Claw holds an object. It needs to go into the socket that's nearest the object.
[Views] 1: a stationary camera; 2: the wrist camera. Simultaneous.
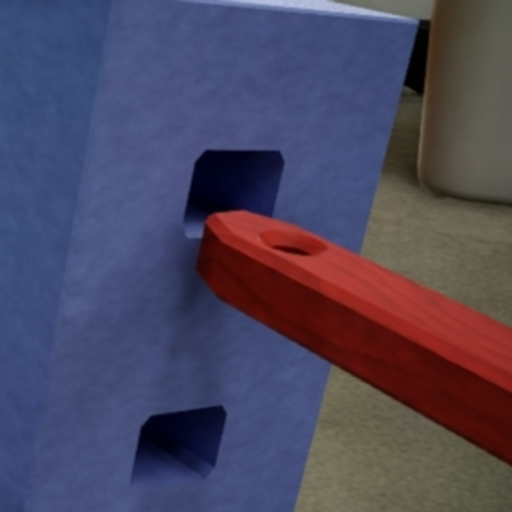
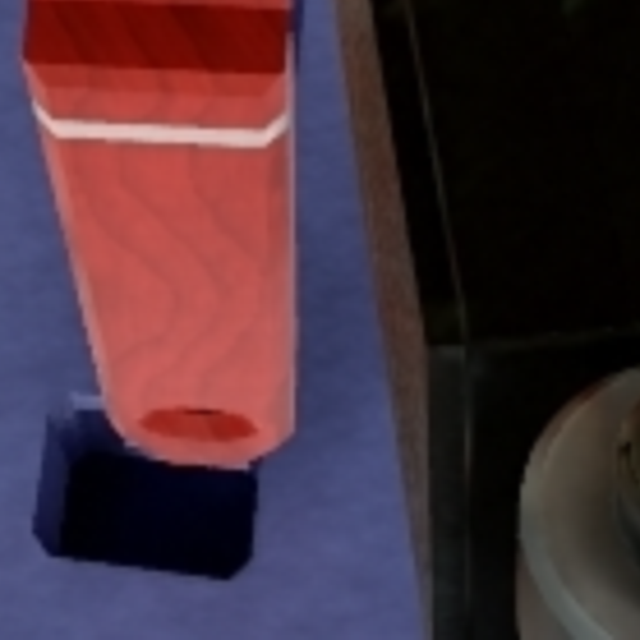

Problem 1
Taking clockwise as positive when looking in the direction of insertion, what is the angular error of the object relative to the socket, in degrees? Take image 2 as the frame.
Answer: -3°

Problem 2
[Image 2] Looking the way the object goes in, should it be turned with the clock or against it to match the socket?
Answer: With it

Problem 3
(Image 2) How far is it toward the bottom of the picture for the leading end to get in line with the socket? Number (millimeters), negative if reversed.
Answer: 6.8

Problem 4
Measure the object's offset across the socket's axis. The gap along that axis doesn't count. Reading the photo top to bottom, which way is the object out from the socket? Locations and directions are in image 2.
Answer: Toward the top

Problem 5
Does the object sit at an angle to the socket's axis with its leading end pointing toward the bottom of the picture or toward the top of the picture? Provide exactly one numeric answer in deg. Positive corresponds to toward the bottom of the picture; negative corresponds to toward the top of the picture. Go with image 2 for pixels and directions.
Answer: 3

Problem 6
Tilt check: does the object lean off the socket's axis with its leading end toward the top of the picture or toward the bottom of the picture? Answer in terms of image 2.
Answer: down
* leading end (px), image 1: [216, 240]
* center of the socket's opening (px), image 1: [234, 194]
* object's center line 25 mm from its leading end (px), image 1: [319, 294]
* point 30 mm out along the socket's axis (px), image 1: [361, 245]
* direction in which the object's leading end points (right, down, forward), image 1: [-0.54, -0.40, 0.74]
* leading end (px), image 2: [206, 408]
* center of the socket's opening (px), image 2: [148, 484]
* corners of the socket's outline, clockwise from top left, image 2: [51, 390], [264, 417], [248, 583], [29, 553]
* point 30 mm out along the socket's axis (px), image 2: [132, 421]
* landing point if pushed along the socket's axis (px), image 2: [207, 415]
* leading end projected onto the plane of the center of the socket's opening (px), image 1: [204, 235]
